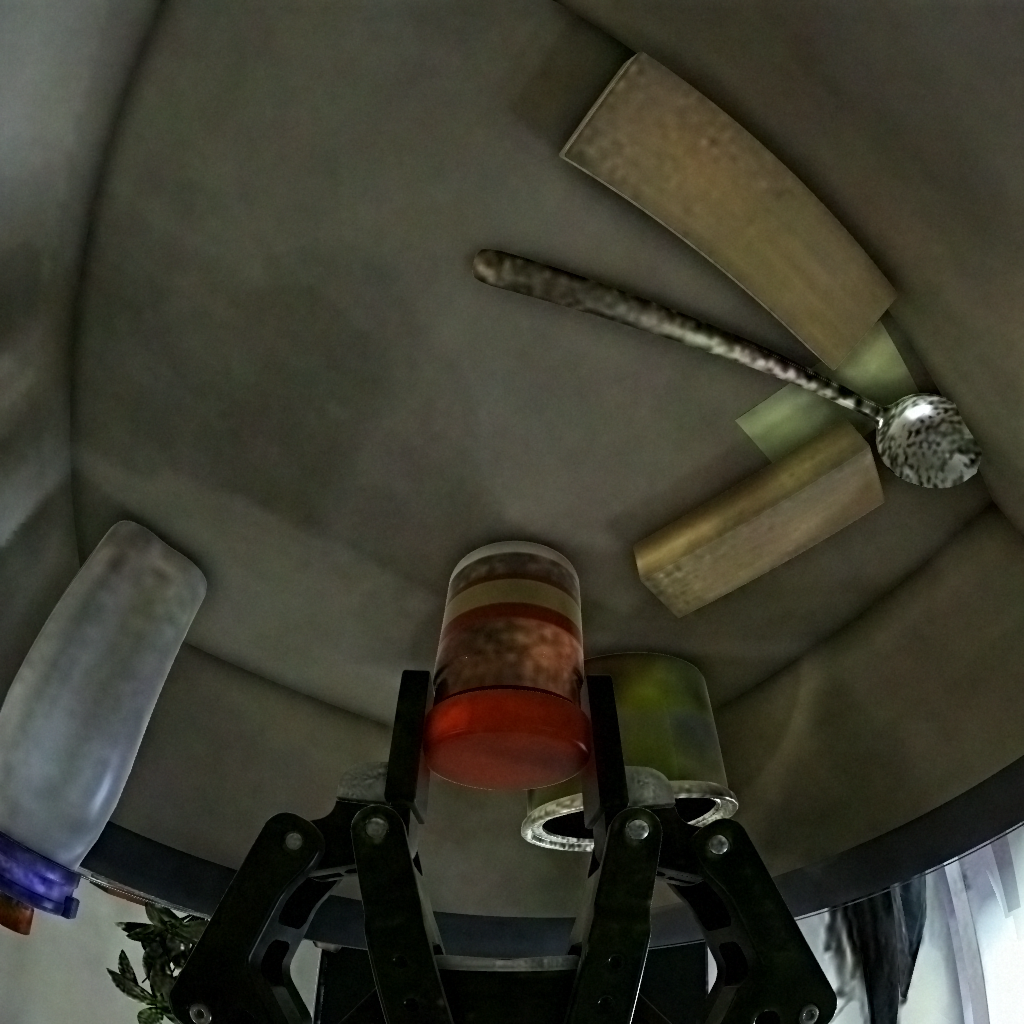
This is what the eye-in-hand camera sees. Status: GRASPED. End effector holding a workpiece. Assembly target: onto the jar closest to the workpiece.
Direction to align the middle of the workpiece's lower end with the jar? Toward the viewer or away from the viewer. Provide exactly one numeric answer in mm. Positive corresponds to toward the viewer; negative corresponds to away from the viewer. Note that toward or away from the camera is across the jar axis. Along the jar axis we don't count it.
-0.5
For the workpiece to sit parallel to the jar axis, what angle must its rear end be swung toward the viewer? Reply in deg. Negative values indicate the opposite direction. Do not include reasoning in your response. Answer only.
-1
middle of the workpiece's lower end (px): (506, 729)
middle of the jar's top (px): (506, 721)
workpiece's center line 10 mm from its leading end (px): (506, 763)
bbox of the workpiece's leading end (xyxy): [424, 688, 589, 760]
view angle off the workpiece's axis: 64°
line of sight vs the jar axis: 64°
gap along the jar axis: 2.5 mm
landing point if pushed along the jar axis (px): (506, 720)
